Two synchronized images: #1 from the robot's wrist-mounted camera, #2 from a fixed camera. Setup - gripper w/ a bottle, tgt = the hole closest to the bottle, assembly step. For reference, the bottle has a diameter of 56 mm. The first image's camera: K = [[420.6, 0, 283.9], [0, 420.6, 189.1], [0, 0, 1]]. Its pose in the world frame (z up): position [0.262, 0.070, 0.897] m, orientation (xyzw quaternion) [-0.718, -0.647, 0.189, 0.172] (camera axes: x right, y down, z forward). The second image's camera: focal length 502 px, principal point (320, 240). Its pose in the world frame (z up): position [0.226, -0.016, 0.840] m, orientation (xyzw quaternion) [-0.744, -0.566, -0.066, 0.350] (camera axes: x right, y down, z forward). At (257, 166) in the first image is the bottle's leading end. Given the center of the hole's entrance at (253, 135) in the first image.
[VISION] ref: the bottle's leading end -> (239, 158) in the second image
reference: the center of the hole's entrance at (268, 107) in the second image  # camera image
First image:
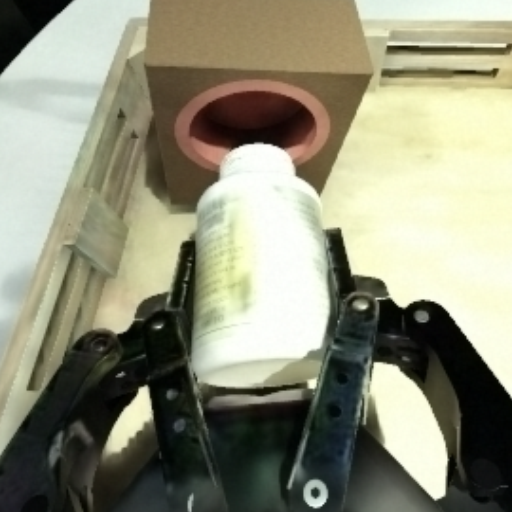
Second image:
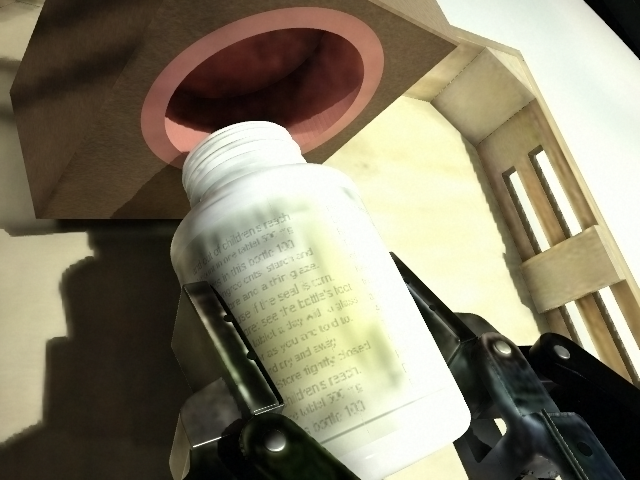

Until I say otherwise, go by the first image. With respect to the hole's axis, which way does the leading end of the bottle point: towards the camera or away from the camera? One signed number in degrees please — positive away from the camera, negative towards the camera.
5
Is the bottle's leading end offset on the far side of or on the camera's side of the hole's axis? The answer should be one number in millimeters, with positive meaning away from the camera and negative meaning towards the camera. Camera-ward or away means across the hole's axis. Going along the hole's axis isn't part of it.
22
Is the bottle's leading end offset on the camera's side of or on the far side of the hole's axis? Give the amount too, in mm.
far side, 22 mm
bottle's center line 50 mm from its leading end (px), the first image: (262, 260)
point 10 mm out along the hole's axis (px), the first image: (255, 153)
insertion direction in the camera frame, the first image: [-0.09, -0.86, 0.50]
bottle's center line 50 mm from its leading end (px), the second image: (300, 305)
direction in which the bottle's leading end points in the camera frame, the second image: [-0.39, -0.85, 0.36]
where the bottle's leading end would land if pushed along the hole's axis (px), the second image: (236, 152)
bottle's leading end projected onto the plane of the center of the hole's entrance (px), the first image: (256, 162)
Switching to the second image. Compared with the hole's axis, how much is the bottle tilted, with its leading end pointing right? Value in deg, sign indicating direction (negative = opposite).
-3
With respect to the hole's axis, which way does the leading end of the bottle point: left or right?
left
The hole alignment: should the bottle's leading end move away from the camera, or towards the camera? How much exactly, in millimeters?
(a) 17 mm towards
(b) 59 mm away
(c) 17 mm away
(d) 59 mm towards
a
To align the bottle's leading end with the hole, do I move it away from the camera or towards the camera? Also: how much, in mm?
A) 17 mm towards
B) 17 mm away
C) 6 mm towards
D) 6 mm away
A
